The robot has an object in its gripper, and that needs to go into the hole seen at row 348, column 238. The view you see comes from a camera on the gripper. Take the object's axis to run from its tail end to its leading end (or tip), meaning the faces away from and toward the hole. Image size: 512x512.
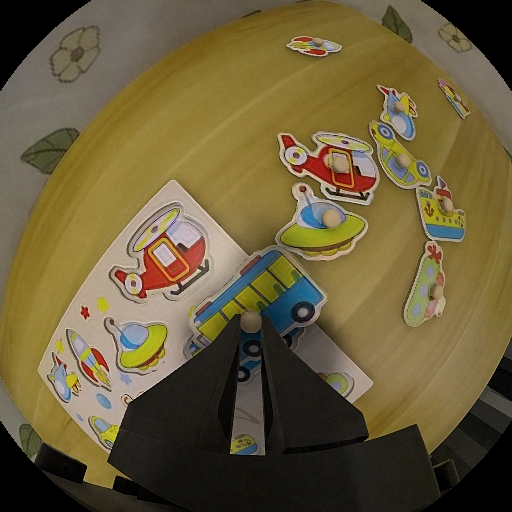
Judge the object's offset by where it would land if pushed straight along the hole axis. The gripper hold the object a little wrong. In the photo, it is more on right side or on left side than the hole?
Right side
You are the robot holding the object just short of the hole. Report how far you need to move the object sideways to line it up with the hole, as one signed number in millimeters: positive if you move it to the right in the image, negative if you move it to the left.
-5 mm
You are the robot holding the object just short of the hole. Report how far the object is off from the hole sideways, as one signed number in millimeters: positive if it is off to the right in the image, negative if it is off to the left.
+5 mm
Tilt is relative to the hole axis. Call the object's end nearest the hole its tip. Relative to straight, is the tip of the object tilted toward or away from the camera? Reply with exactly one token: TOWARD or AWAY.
TOWARD
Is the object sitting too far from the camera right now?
No
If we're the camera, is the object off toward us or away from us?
toward us
